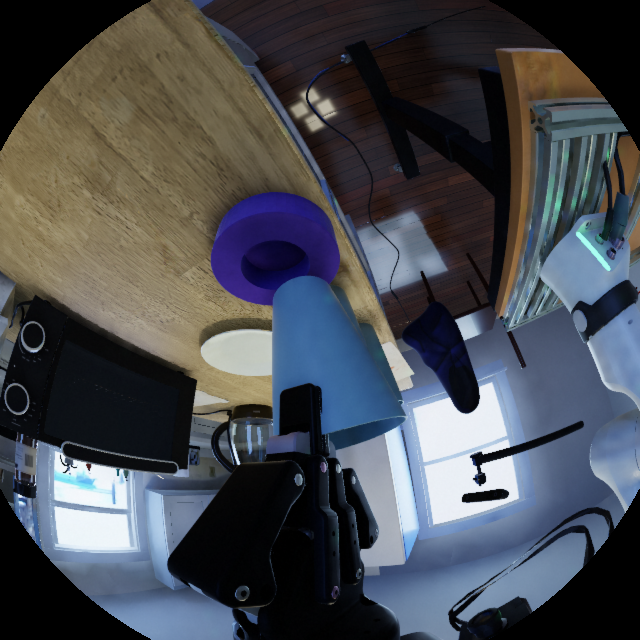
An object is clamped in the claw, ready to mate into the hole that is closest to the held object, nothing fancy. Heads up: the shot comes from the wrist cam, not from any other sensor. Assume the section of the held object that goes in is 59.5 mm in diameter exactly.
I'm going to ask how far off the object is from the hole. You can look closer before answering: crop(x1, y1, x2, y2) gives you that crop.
crop(180, 200, 470, 490)
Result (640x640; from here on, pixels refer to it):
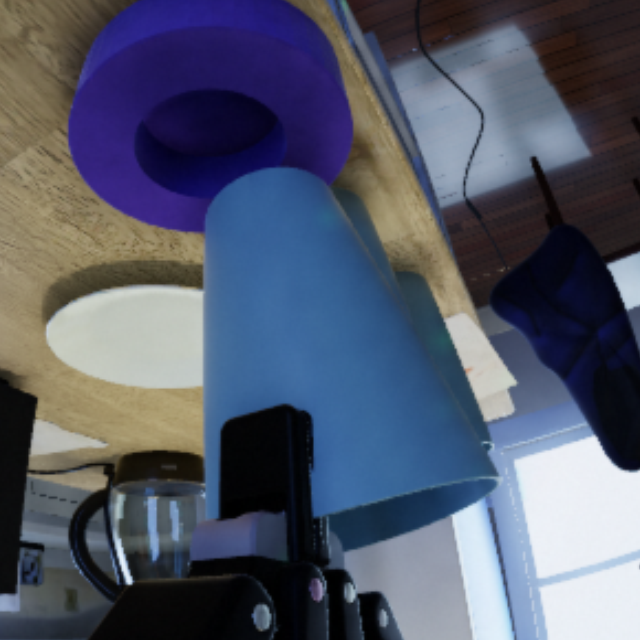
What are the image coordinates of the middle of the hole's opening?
(210, 148)
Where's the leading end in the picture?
(269, 213)
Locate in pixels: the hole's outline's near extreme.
(204, 89)
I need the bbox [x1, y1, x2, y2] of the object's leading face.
[205, 164, 331, 255]
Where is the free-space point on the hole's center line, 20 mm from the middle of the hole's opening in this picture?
(210, 186)
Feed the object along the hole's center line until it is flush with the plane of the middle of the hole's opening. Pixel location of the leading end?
(266, 177)
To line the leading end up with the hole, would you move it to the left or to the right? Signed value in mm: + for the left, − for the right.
23
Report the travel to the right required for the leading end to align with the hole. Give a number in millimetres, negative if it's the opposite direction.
-23
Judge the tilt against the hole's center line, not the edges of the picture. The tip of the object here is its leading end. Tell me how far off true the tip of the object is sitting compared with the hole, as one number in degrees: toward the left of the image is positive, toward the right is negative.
7°
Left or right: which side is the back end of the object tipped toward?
Right
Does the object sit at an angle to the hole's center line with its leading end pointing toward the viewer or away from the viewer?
Away
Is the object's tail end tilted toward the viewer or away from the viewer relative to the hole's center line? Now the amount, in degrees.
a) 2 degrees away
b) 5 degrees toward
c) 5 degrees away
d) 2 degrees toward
b
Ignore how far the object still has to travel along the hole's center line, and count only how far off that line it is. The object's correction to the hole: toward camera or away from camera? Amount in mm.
Toward camera, 19 mm.
